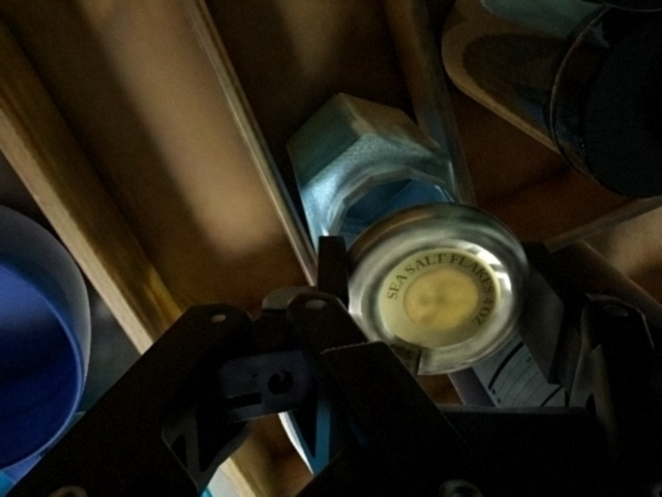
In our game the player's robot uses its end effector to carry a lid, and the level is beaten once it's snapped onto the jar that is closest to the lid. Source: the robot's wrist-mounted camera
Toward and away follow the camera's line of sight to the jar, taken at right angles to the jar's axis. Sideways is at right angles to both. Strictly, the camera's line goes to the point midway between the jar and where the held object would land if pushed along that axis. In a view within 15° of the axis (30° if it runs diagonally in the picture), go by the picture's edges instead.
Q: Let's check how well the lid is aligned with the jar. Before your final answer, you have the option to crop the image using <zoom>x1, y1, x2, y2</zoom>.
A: <zoom>300, 130, 660, 490</zoom>
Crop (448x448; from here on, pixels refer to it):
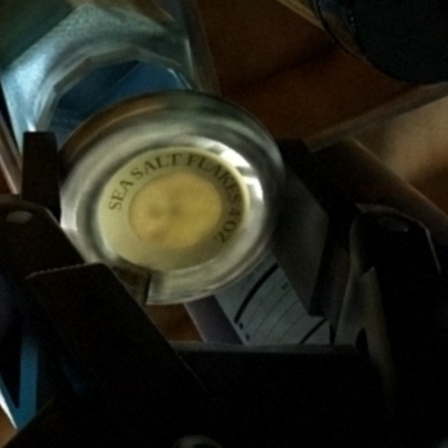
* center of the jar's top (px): (125, 137)
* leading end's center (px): (163, 195)
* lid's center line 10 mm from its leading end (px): (171, 223)
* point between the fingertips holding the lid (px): (154, 171)
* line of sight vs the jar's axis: 32 degrees
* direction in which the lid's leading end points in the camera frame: [-0.02, -0.50, 0.87]
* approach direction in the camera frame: [-0.18, -0.46, 0.87]
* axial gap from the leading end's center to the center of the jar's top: 27.4 mm
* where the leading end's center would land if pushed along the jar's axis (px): (127, 137)
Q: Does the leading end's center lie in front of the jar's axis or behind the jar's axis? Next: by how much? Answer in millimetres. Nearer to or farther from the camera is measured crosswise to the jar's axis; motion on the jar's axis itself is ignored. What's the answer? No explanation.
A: 0.3 mm behind
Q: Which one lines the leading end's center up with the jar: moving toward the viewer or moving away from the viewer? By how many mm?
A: 0.3 mm toward
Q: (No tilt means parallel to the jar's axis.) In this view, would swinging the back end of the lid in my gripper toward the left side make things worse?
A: Yes
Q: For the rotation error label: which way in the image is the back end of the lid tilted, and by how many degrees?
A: Left, 9°
